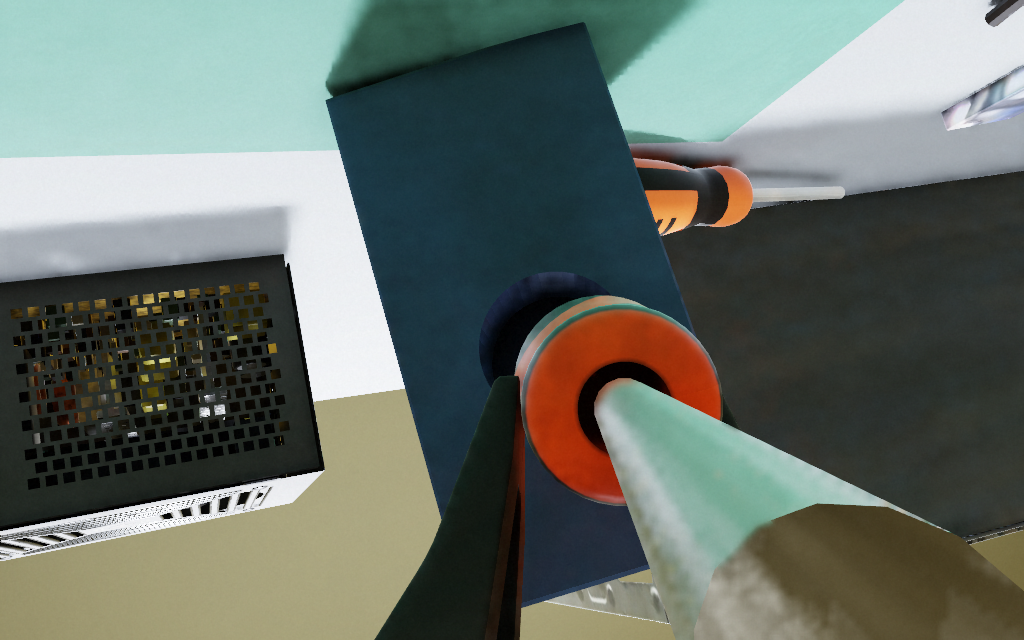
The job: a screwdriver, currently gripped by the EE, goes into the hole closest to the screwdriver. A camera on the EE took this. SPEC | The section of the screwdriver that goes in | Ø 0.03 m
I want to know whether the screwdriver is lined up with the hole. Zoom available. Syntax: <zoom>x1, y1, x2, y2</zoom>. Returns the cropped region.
<zoom>370, 120, 820, 570</zoom>
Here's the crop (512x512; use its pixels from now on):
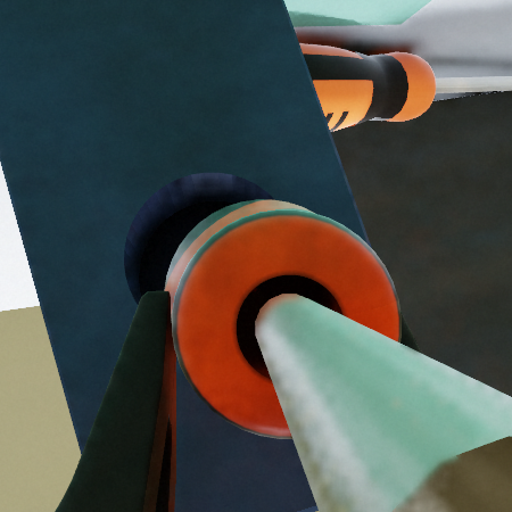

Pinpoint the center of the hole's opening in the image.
(210, 257)

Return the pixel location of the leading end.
(254, 289)

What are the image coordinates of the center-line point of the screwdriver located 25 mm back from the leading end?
(257, 293)

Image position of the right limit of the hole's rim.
(298, 255)

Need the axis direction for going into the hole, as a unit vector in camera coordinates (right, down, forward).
[0.09, 0.19, 0.98]

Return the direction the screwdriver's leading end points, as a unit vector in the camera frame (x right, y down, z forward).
[0.07, 0.03, 1.00]

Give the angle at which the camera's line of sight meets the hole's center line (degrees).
10

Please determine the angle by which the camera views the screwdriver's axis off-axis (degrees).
2

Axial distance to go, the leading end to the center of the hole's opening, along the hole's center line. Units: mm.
Unclear from nearly end-on: roughly 0 to 15 mm. A look from the side would help.

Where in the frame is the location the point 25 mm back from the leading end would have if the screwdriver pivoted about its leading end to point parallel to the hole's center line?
(254, 270)

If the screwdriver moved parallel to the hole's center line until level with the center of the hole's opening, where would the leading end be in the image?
(254, 290)

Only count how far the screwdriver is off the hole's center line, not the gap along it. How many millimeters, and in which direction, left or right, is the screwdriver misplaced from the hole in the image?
8.9 mm, right

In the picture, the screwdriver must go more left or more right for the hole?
More left

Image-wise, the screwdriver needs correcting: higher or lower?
Higher

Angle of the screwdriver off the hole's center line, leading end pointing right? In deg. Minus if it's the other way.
-1

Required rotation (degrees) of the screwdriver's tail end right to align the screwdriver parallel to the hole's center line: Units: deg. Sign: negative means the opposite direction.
-1

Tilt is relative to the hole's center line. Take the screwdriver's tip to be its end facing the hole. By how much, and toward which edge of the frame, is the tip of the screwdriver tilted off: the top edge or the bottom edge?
9° toward the top edge

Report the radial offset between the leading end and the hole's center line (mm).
11.4
